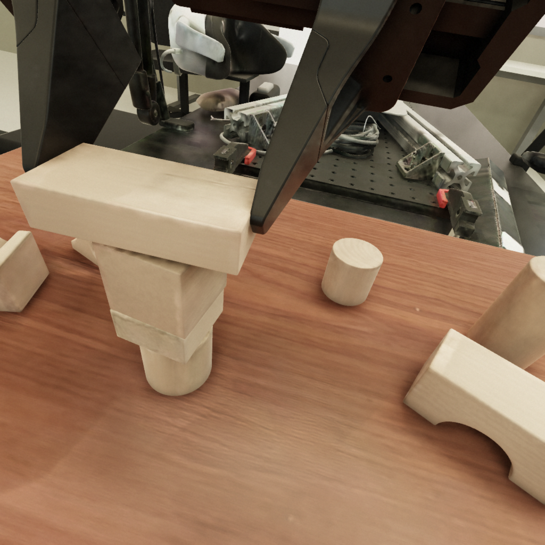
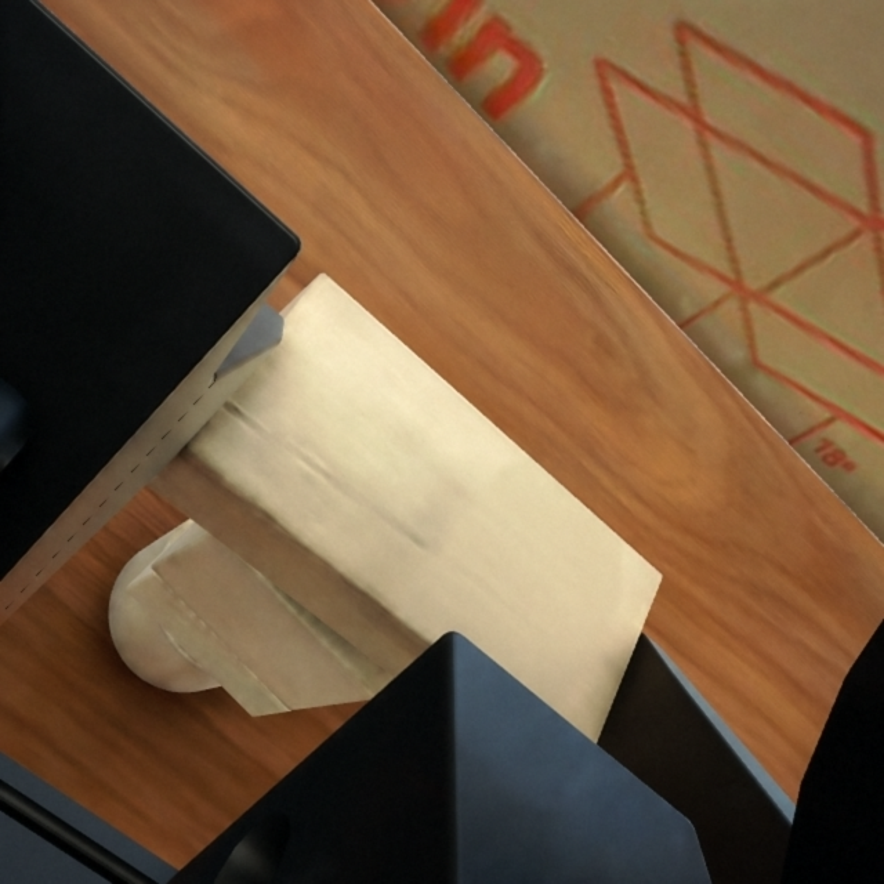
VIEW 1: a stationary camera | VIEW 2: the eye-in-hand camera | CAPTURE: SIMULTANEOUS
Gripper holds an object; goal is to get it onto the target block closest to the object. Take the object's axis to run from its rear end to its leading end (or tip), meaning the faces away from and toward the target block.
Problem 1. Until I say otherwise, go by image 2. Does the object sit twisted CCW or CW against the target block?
It sits twisted 8° CCW.
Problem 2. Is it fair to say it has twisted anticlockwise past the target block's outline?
Yes
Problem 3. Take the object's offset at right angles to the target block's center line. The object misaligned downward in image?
Yes
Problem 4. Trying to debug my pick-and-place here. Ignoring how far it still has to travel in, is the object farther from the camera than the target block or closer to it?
Farther
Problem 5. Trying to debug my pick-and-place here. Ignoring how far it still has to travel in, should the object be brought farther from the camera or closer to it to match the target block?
Closer
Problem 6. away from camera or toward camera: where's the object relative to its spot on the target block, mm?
away from camera, 1.8 mm
